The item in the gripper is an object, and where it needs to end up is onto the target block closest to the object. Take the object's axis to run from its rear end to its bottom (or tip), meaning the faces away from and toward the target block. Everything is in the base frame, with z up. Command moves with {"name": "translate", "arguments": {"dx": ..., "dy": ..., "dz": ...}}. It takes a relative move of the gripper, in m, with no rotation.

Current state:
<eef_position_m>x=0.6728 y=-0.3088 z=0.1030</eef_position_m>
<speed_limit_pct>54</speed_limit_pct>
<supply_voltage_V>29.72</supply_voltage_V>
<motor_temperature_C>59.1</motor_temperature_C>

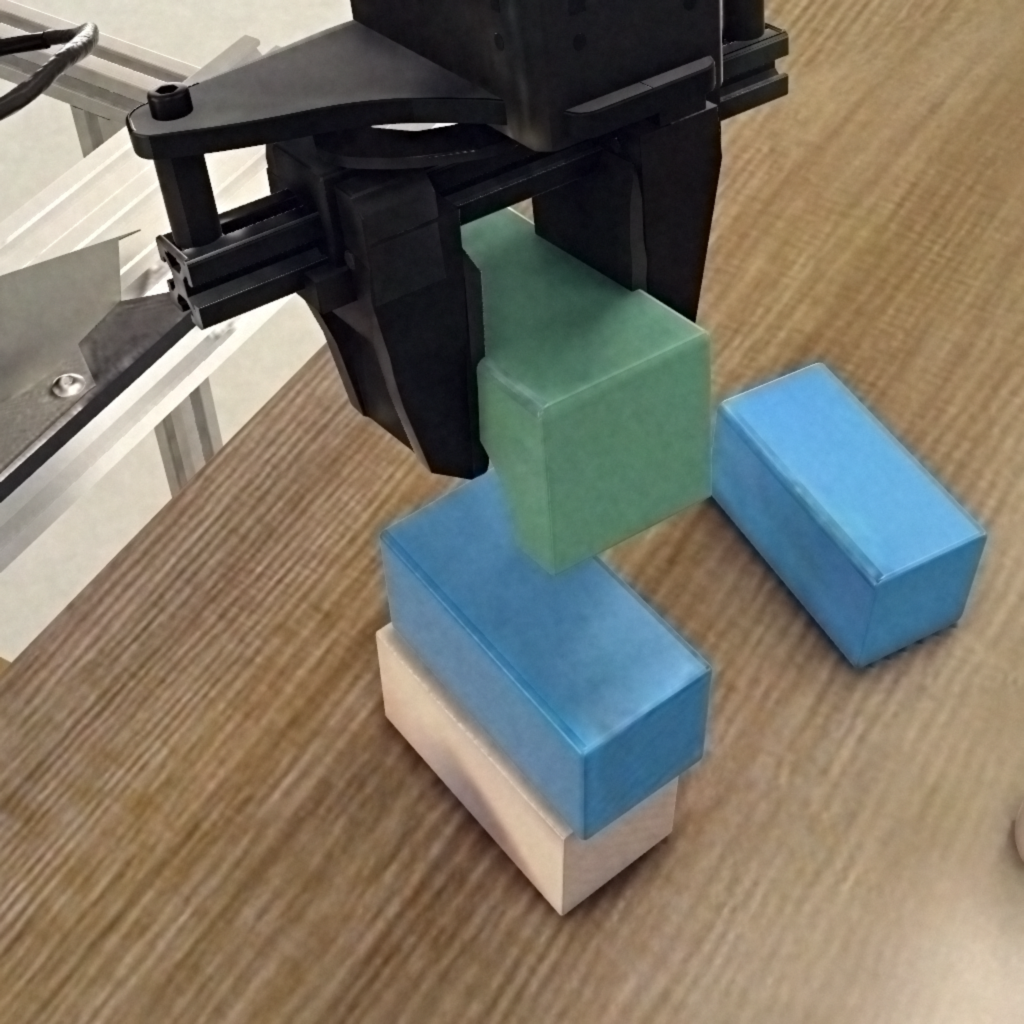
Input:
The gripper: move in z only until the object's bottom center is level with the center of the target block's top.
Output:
{"name": "translate", "arguments": {"dx": 0.0000, "dy": 0.0000, "dz": -0.0342}}

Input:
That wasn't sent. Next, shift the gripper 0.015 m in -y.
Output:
{"name": "translate", "arguments": {"dx": 0.0000, "dy": -0.0150, "dz": 0.0000}}
